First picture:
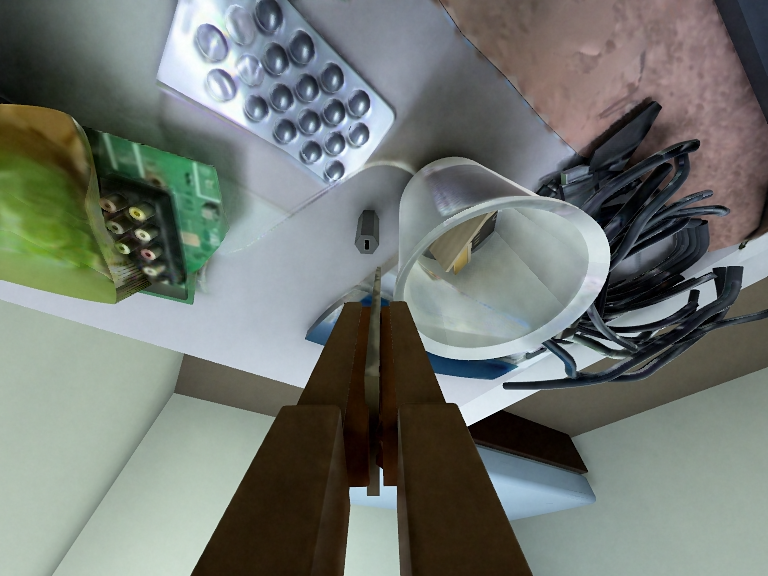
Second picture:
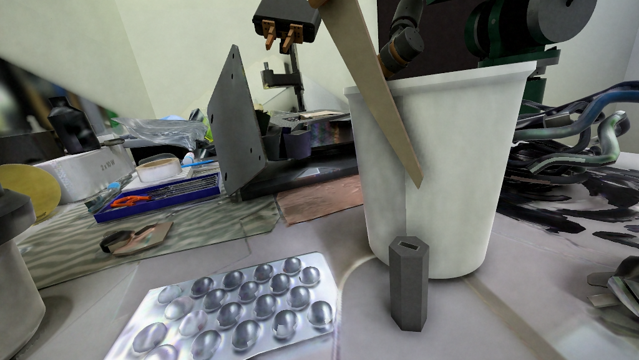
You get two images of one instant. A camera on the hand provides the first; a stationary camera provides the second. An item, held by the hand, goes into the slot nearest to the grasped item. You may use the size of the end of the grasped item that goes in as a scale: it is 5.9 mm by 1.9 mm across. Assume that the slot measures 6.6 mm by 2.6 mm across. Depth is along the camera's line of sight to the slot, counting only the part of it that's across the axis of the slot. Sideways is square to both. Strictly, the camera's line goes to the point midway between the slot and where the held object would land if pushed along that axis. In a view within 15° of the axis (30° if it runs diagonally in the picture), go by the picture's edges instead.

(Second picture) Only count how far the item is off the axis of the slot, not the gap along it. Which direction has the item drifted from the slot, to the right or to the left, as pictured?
It has drifted to the right.

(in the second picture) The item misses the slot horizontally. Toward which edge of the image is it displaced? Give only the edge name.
right

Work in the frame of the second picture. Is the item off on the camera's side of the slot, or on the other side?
the other side

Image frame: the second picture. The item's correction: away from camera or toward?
Toward the camera.

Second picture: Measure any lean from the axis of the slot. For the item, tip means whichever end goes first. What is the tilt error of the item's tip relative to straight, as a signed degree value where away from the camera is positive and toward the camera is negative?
-7°

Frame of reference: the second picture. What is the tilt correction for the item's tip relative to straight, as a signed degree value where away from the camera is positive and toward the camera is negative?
+7°

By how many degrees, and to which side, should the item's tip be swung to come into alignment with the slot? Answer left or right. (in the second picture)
22 degrees, left

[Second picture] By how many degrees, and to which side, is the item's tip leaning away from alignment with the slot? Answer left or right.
22 degrees, right

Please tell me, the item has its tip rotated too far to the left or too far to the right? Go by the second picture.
Too far to the right.
